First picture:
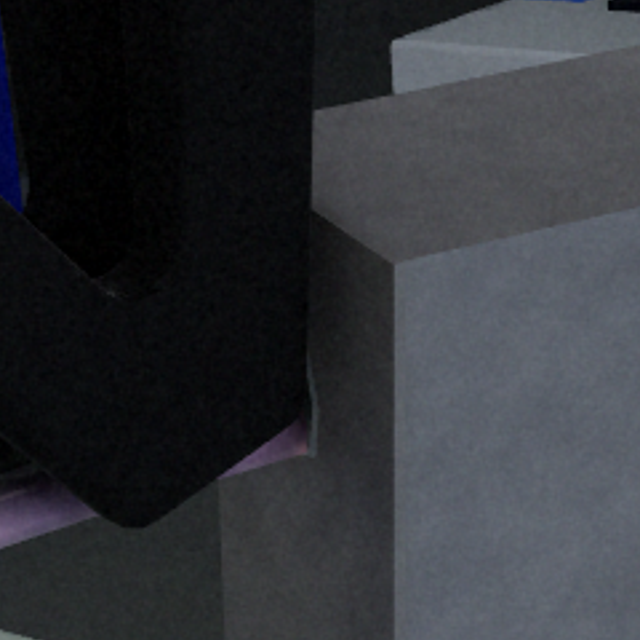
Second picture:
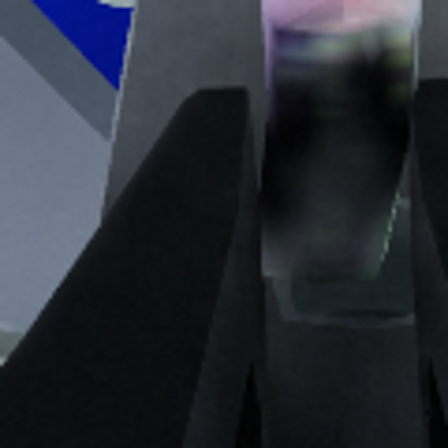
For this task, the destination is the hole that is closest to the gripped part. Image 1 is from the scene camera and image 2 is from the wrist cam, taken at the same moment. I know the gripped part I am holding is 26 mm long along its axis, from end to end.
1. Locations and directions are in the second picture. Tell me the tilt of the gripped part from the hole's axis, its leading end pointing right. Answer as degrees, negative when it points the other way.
0.5
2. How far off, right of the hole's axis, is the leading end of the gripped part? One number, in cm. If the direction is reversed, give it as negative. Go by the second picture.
-0.33
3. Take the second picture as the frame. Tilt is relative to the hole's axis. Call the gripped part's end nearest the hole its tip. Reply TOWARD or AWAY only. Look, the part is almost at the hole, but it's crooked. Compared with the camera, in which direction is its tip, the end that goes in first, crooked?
TOWARD
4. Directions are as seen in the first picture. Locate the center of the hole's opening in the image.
(274, 386)
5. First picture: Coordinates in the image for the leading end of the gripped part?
(285, 408)
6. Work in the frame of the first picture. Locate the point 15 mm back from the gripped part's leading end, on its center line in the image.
(76, 473)
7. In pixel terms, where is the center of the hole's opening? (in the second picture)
(376, 261)
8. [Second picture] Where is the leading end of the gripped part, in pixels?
(320, 248)
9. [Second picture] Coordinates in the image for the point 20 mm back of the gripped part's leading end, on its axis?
(335, 59)
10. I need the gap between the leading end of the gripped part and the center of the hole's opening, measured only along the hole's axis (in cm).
0.09 cm
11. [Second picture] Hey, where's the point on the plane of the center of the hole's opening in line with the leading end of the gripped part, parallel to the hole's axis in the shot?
(319, 255)
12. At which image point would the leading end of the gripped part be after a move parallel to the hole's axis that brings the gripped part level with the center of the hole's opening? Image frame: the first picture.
(297, 405)
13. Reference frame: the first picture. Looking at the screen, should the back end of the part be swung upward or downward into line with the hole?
upward
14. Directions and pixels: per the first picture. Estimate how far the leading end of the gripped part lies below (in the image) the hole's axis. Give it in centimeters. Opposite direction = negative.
0.16
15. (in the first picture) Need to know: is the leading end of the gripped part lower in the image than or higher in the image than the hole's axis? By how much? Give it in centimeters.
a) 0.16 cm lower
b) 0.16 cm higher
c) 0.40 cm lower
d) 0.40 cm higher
a
